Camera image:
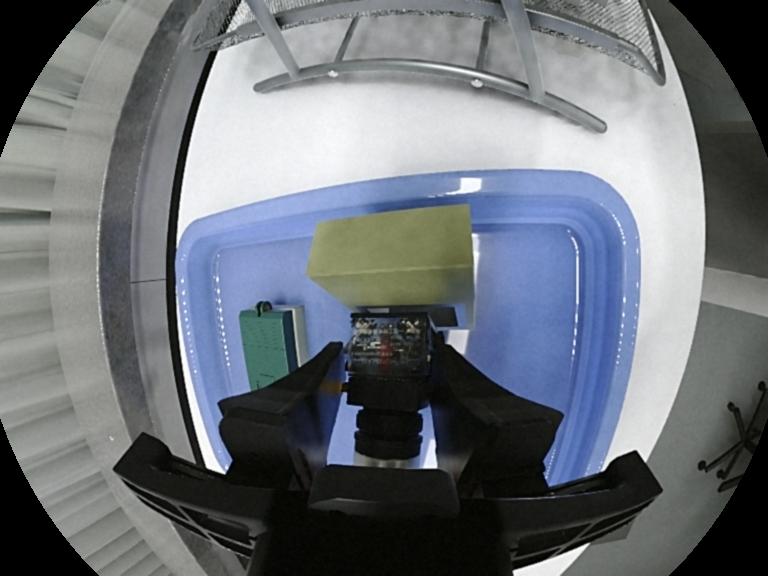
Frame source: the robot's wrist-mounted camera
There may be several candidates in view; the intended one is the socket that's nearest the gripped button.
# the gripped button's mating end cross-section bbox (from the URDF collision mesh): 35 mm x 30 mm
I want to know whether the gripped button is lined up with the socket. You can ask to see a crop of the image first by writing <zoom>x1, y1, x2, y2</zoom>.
<zoom>190, 240, 430, 480</zoom>
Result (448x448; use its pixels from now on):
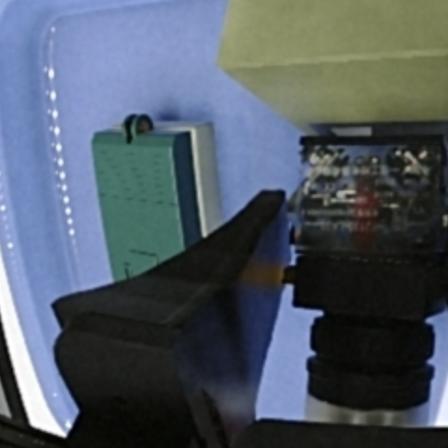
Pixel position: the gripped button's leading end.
[385, 151]
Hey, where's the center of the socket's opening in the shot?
[422, 146]
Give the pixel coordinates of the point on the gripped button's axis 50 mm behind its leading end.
[371, 356]
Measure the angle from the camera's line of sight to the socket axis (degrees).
74 degrees
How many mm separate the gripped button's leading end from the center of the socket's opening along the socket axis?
2 mm
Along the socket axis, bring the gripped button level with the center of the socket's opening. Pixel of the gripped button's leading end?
[386, 144]
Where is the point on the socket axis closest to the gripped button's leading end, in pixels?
[422, 153]
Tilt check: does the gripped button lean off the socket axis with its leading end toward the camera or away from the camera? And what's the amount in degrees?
toward, 1 degree
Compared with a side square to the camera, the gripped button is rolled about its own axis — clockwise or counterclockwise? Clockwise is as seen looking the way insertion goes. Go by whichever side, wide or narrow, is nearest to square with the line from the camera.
counterclockwise
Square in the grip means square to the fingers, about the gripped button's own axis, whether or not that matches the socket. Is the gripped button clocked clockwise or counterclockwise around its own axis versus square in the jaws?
counterclockwise
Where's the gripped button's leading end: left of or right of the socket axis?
left
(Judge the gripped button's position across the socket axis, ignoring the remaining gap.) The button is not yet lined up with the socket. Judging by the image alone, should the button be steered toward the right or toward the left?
Toward the right
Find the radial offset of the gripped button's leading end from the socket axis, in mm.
9 mm
